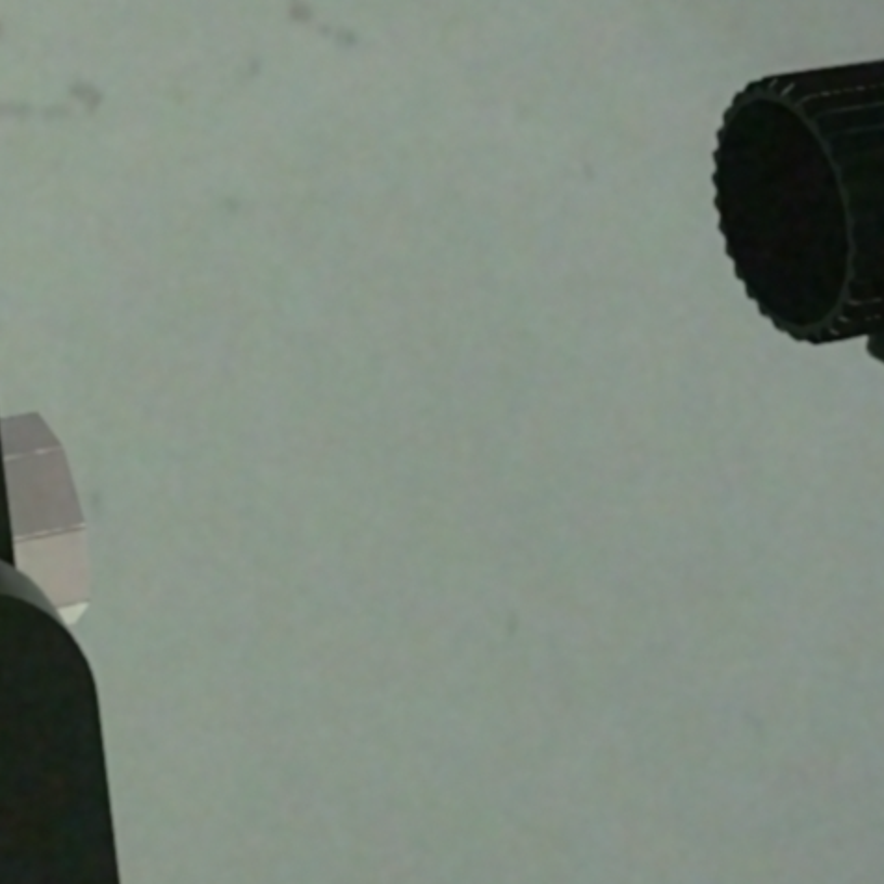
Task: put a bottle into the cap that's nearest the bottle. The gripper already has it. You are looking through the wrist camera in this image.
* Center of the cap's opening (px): (780, 212)
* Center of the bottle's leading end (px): (55, 516)
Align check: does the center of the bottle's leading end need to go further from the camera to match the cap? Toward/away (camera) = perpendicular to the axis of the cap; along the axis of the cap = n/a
No
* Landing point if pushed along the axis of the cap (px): (781, 375)
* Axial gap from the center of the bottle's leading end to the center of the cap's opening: 45 mm
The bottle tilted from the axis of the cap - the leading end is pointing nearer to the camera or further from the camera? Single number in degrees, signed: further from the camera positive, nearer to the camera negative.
0
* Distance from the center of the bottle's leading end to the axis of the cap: 10 mm
